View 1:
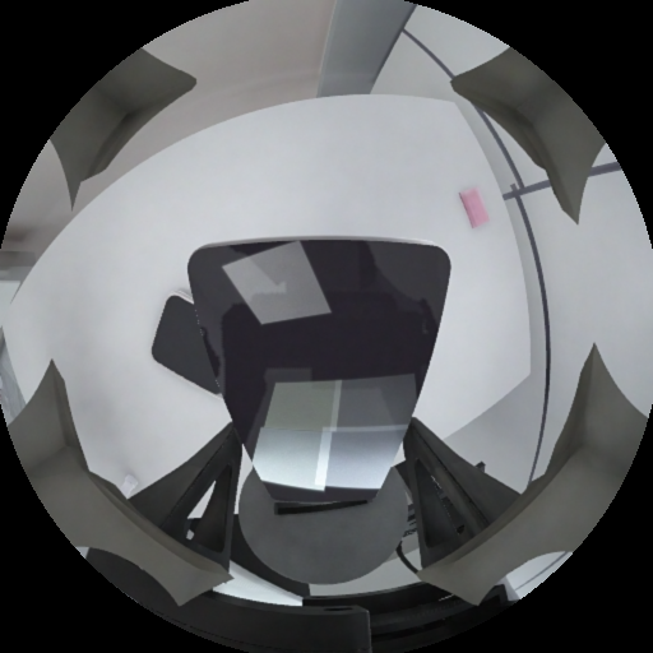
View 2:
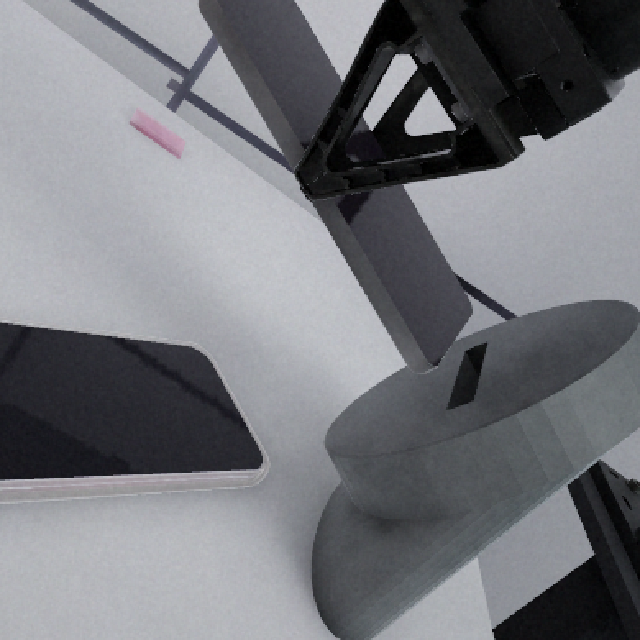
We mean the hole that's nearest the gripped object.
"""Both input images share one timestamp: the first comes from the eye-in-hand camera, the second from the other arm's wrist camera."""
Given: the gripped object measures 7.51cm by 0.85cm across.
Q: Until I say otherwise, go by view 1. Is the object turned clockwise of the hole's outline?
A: Yes.
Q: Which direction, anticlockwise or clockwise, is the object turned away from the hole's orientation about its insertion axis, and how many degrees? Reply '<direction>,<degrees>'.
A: clockwise,8
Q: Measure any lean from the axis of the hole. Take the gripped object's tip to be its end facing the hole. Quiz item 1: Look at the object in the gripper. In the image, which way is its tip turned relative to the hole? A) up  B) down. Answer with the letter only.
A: B
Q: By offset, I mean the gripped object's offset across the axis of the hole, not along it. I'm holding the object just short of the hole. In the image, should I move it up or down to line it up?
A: down
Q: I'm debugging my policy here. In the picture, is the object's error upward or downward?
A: Upward
